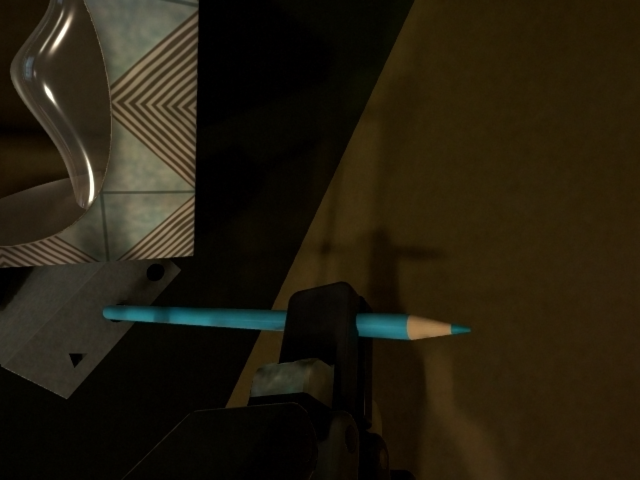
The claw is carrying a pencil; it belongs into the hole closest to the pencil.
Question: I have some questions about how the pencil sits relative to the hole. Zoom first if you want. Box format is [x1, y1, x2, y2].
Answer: [50, 280, 150, 380]
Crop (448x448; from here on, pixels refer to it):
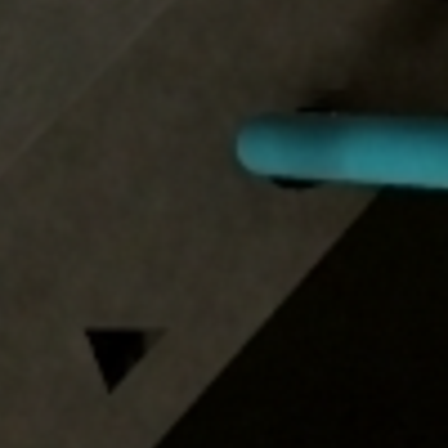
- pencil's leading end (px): (263, 143)
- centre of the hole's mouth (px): (306, 148)
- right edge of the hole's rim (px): (350, 137)
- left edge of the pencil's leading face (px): (232, 152)
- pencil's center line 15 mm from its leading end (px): (337, 147)
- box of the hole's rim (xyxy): [260, 107, 350, 190]
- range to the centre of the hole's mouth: 23.1 cm
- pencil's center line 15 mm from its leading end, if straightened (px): (311, 182)
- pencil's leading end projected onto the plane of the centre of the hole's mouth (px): (257, 138)

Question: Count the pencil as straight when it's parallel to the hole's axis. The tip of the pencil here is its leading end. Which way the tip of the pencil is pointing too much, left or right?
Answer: It points too much to the left.

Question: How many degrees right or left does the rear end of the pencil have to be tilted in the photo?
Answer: 12° left.

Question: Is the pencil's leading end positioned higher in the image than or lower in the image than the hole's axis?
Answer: higher

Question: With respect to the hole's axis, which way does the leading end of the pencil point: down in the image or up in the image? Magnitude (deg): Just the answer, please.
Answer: 11° down

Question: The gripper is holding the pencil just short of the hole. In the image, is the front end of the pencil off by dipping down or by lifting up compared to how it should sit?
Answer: down
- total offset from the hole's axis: 5.5 mm
